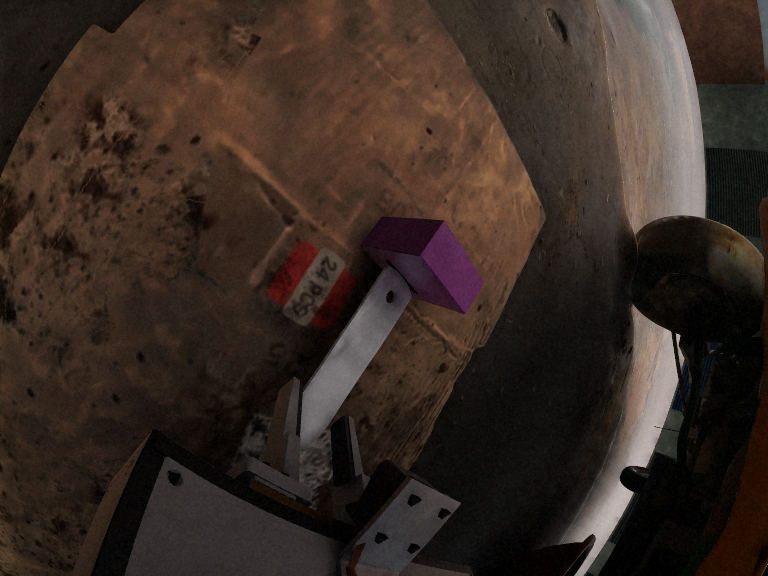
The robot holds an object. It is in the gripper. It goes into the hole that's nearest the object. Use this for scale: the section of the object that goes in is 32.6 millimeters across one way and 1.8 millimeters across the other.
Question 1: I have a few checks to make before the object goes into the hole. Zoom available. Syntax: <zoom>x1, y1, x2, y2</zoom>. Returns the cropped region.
<zoom>240, 190, 510, 460</zoom>
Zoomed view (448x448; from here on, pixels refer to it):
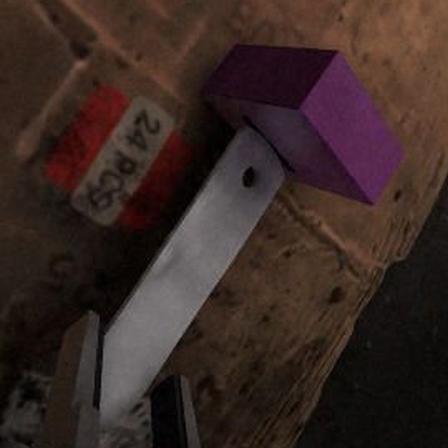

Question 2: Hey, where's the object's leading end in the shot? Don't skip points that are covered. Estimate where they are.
(269, 146)

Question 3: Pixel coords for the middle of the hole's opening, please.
(269, 145)

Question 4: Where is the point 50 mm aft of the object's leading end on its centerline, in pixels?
(196, 256)

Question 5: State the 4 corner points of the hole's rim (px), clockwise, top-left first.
(239, 115), (247, 117), (297, 173), (288, 170)

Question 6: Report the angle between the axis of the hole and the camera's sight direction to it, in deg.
73°

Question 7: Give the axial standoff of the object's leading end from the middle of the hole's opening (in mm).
1.0 mm

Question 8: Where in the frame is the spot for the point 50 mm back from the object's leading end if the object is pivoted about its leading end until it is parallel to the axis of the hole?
(193, 256)

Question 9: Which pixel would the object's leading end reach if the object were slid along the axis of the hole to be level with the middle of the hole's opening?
(271, 144)

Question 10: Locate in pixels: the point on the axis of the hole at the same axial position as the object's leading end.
(268, 147)

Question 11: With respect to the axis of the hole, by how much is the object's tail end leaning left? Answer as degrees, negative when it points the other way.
-1

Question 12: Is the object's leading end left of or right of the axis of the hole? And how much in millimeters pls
right, 0.3 mm

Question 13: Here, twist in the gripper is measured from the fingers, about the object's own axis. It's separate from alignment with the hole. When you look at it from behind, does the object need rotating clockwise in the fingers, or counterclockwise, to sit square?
counterclockwise

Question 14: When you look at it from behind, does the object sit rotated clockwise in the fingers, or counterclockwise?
clockwise

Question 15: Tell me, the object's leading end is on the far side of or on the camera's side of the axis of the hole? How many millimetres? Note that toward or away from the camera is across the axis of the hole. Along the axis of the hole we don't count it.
camera's side, 2.4 mm

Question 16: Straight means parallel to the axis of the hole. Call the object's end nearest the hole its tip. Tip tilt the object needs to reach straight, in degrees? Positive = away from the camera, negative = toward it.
-5°

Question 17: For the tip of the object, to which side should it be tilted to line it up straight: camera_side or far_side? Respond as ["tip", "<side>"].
["tip", "camera_side"]
